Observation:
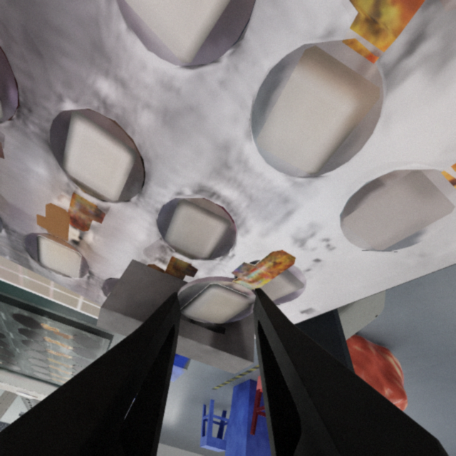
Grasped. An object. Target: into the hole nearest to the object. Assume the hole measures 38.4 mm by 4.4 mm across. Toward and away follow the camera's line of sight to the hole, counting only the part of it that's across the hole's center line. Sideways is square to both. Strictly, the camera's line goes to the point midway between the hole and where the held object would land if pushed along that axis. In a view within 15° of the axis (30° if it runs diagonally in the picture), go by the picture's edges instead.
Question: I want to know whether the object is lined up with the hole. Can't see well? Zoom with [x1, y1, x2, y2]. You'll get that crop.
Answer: [110, 190, 290, 370]
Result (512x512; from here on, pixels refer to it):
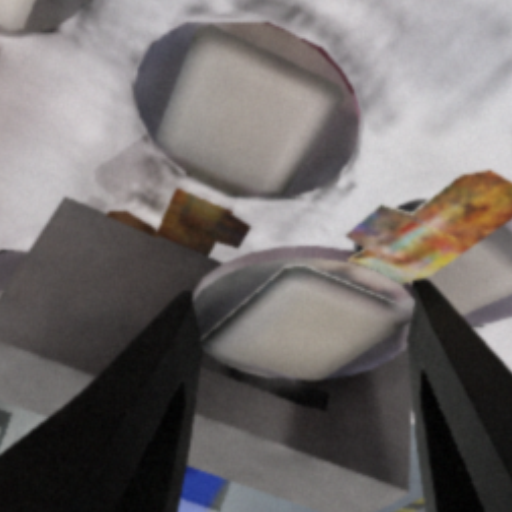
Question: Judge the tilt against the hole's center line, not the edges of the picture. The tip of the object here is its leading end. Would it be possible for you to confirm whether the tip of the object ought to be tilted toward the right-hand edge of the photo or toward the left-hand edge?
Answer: It ought to be tilted toward the right-hand edge.
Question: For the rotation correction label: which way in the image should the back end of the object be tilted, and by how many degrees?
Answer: Left, 7°
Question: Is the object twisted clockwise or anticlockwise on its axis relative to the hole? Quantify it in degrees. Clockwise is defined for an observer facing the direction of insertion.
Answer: Anticlockwise, 9 degrees
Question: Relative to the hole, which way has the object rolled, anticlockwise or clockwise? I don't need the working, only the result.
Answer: Anticlockwise
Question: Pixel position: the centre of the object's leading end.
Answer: x=247, y=366
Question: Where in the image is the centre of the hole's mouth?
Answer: x=243, y=371
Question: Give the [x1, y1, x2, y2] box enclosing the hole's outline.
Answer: [152, 327, 329, 410]
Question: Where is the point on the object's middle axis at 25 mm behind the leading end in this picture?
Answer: x=317, y=314
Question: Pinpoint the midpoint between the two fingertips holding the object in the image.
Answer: x=304, y=310
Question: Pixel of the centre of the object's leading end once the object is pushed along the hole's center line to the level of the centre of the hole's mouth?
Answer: x=243, y=371
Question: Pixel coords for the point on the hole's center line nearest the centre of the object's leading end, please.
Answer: x=247, y=367
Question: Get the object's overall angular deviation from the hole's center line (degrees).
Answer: 8 degrees
